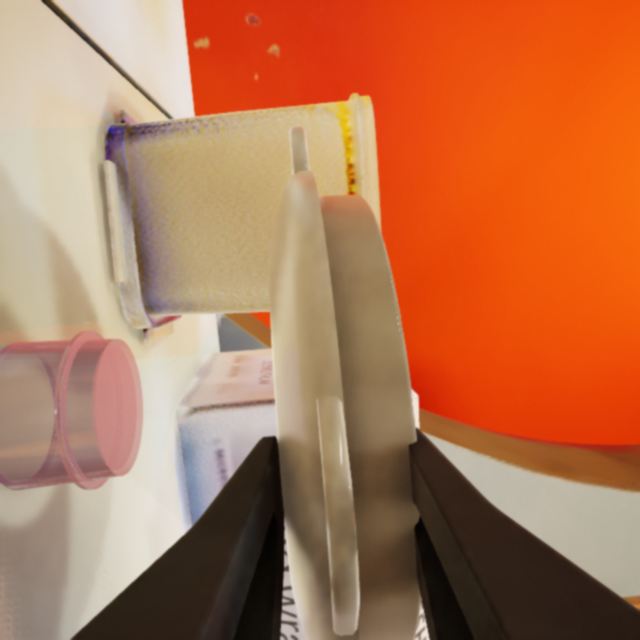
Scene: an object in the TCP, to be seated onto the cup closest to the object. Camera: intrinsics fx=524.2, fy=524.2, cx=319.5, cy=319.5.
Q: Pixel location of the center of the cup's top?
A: [122, 406]

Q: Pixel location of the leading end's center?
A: [283, 414]

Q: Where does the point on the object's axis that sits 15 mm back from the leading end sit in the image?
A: [333, 410]

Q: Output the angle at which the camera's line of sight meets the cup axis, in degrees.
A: 71°

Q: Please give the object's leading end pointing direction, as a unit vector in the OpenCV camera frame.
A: [-1.00, 0.08, -0.05]

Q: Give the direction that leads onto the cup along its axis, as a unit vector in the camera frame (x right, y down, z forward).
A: [-1.00, 0.08, -0.03]

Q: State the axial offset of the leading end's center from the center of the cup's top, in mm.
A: 47.4 mm

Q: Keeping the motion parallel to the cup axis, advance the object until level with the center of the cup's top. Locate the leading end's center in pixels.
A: [122, 428]

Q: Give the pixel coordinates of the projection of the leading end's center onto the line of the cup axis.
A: [281, 392]

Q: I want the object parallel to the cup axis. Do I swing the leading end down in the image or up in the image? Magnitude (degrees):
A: 0°

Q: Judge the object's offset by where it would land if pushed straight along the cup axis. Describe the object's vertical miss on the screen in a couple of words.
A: Too far down

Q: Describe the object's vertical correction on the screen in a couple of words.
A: Move it up

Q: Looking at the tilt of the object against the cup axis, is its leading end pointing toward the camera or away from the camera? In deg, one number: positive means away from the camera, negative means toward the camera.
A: -1
